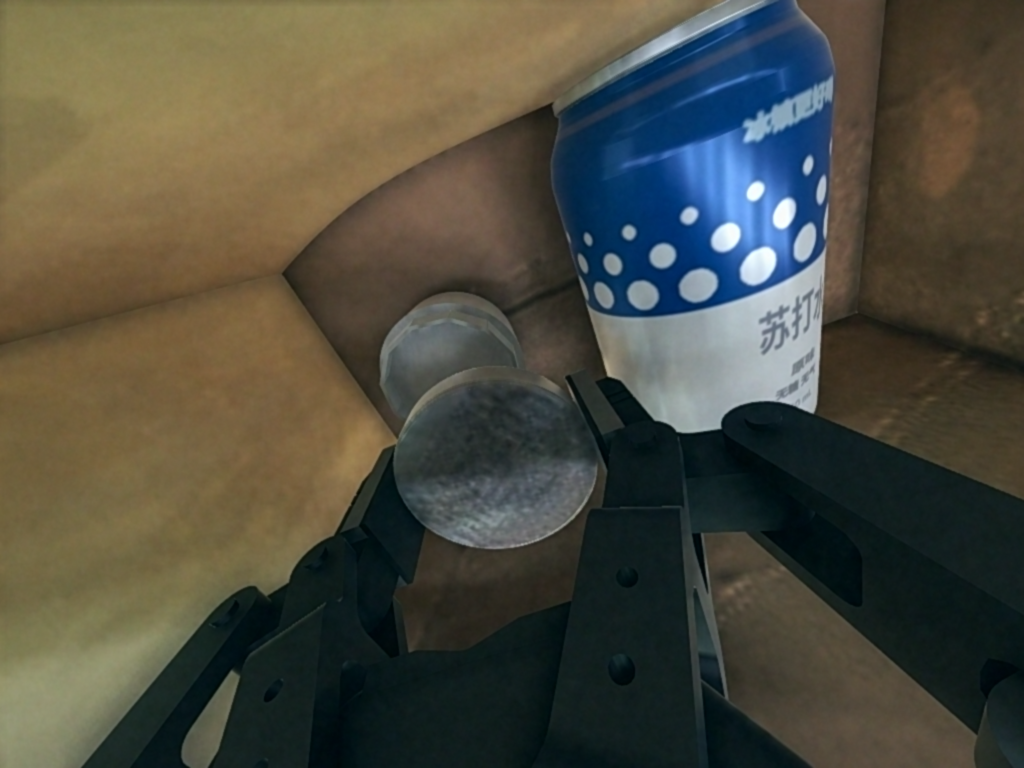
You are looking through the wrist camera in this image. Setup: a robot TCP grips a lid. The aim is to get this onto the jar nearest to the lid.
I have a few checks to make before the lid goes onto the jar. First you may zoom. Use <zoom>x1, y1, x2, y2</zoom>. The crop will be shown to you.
<zoom>270, 200, 680, 610</zoom>
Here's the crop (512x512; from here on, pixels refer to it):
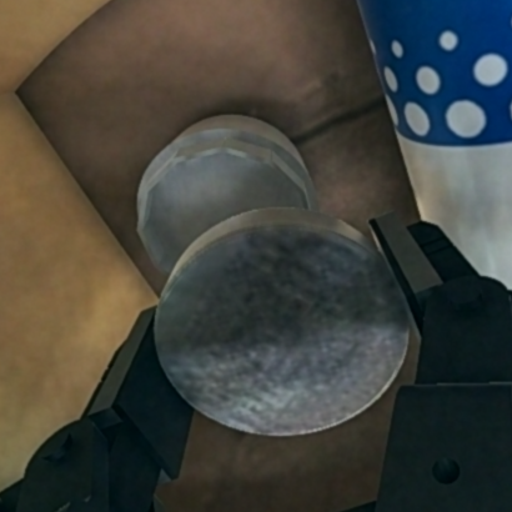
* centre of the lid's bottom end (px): (283, 314)
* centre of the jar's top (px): (226, 231)
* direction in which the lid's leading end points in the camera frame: [-0.04, -0.39, 0.92]
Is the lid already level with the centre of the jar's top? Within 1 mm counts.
no
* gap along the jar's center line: 27 mm
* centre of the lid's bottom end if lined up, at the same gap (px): (215, 288)
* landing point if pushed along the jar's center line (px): (281, 254)
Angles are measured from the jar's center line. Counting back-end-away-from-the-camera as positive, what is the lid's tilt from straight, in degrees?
-7 degrees
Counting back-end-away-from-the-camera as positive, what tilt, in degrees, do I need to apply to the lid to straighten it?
7 degrees
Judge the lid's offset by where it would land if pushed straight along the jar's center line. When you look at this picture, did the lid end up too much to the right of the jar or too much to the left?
right
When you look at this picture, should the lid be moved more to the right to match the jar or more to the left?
left
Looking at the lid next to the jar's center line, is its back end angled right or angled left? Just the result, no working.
left
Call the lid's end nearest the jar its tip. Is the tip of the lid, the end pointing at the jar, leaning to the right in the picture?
Yes
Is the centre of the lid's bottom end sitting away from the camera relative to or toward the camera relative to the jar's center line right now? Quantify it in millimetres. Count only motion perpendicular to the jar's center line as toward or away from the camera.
6 mm away
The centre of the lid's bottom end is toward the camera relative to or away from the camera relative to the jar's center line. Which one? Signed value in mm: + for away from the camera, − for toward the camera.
6
